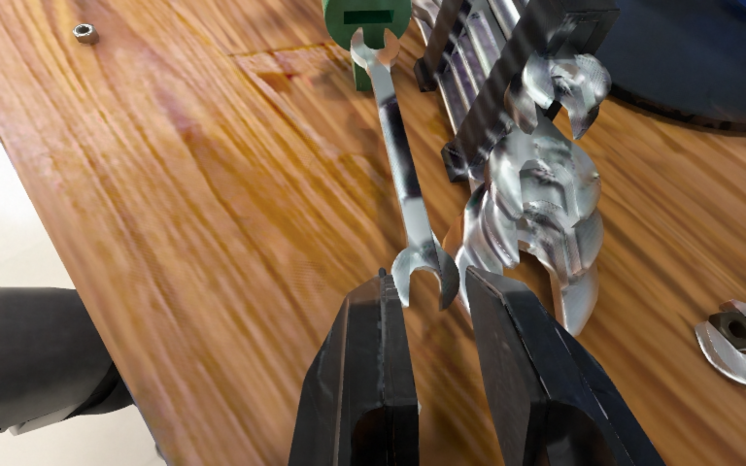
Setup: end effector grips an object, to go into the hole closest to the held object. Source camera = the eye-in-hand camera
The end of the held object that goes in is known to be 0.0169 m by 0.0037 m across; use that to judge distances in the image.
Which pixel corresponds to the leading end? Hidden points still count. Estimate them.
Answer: (371, 31)
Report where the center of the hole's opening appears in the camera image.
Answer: (368, 17)
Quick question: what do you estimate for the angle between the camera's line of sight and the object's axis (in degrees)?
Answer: 43.2 degrees
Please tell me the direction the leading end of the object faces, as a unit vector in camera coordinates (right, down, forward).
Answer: [-0.17, -0.92, 0.35]
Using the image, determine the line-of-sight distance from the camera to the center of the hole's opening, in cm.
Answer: 16.4 cm
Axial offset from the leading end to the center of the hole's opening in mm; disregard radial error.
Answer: 8 mm
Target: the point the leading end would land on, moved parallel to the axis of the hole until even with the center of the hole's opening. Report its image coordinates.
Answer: (368, 16)
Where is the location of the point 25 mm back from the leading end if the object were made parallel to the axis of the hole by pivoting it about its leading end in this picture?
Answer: (383, 82)
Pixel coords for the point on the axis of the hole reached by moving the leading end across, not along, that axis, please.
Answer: (372, 31)
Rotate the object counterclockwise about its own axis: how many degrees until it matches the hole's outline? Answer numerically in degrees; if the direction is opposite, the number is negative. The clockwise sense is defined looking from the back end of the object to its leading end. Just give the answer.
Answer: +1.7
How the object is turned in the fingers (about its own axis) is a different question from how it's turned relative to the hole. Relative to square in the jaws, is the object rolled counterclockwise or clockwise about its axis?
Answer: Clockwise
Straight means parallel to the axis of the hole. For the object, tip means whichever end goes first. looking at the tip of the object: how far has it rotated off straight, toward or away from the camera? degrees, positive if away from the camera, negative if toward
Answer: -5.7°
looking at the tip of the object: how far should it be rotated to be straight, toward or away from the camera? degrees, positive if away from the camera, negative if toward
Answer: +5.7°
